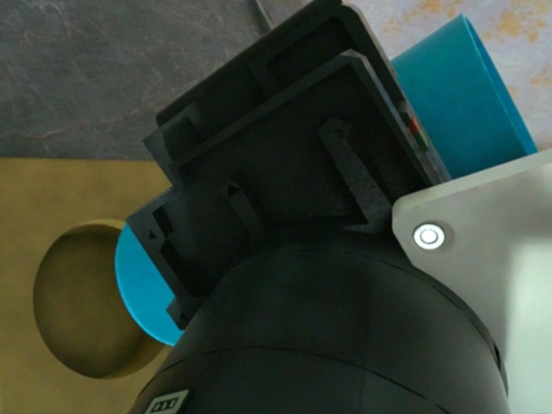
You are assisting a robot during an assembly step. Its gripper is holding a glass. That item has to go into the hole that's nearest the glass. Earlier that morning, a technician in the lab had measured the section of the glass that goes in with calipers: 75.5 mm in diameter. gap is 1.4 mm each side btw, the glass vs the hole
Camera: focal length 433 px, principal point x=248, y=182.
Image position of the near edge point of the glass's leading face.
x=119, y=290
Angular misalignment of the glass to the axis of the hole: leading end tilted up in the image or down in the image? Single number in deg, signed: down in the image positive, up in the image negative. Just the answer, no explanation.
1.6
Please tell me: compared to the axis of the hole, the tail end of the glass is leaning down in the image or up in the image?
Up
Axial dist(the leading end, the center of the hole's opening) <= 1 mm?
No
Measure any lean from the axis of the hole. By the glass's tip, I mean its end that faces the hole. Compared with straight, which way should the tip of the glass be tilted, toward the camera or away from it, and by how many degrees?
Away from the camera, 5.2°
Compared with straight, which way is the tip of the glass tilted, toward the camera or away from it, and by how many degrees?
Toward the camera, 5.2°
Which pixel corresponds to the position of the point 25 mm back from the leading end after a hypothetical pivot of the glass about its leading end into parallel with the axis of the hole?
x=208, y=259
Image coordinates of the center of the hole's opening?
x=114, y=293
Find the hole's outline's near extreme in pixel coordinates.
x=35, y=321
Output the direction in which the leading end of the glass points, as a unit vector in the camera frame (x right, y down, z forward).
[-0.74, 0.37, 0.56]
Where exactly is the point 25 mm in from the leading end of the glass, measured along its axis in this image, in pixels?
x=210, y=257
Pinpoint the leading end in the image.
x=177, y=270
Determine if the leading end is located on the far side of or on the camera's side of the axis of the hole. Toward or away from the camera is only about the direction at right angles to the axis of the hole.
Far side
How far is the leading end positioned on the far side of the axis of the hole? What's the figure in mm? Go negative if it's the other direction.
28
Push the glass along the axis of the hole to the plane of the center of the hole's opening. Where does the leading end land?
x=158, y=277
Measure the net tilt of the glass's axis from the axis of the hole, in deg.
5.4°
